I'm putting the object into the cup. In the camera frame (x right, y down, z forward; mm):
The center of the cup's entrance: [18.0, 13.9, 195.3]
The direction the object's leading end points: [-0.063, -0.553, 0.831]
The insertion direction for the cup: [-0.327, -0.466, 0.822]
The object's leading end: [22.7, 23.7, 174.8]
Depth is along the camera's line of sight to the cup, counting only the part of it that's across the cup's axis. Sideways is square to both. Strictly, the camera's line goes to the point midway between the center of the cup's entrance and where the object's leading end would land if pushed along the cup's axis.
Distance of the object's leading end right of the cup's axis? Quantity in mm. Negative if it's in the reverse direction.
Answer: -1.6
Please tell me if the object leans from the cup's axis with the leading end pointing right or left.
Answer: Right
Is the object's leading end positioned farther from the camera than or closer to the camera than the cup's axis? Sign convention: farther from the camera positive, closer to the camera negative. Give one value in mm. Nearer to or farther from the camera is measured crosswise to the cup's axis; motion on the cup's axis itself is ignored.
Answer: -2.9
